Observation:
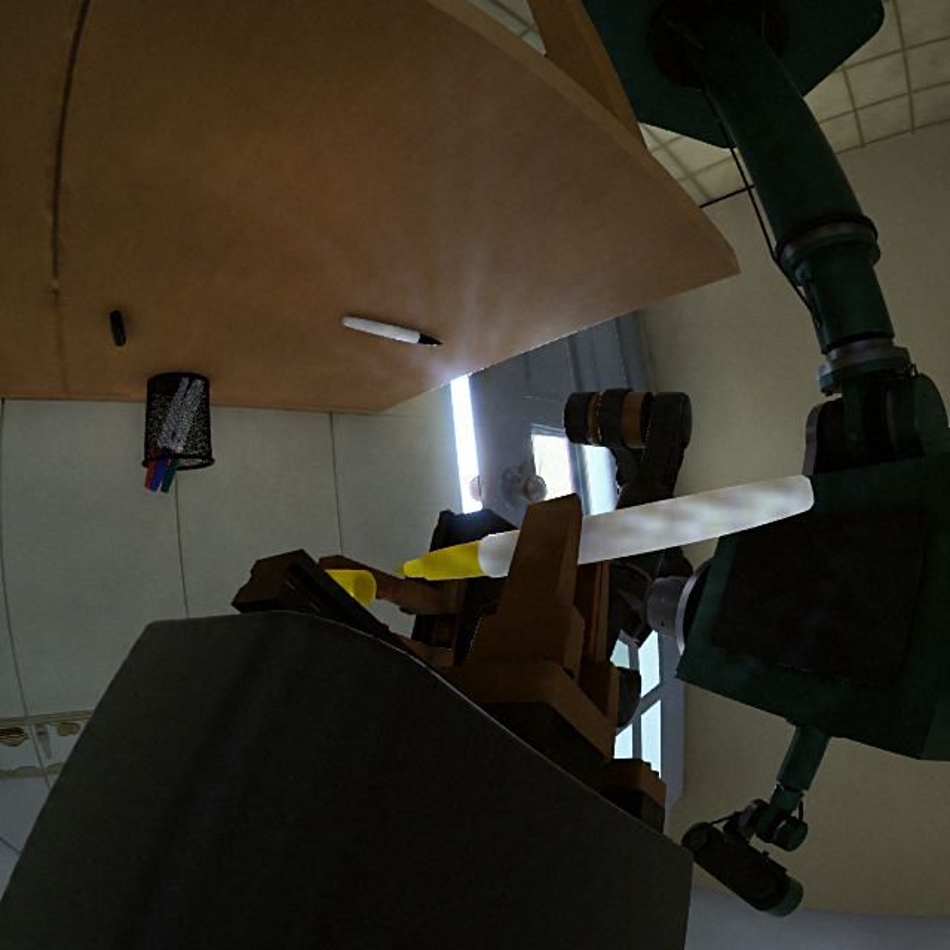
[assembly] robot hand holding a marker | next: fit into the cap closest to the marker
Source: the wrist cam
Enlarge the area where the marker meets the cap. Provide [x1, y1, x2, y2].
[260, 430, 470, 640]
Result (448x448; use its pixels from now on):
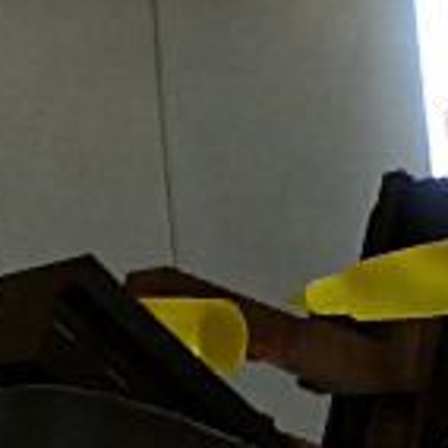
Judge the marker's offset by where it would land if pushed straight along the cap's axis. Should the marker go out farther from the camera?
Yes
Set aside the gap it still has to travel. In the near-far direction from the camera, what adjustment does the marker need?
Move it farther from the camera.
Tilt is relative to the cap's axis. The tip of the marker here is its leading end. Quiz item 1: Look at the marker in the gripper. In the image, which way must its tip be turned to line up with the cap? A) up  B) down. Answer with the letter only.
A
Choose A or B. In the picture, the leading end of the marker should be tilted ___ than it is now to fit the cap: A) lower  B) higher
B
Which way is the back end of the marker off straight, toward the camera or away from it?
Toward the camera, by 3°.
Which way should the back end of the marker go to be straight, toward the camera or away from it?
Away from the camera, by 3°.
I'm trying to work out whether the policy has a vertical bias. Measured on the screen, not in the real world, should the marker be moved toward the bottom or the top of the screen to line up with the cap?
Bottom
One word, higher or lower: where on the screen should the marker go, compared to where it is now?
lower
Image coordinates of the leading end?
[288, 301]
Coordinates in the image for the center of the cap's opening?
[223, 336]
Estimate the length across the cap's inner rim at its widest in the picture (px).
66 px
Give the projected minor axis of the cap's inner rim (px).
44 px
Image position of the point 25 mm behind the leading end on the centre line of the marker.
[420, 281]
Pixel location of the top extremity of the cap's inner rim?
[222, 303]
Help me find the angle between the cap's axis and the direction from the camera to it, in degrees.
47°
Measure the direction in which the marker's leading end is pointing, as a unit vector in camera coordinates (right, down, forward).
[-0.83, 0.23, 0.52]
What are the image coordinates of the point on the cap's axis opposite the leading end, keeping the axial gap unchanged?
[333, 338]
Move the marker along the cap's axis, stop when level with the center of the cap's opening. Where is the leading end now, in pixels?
[177, 302]
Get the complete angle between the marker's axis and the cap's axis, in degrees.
7°
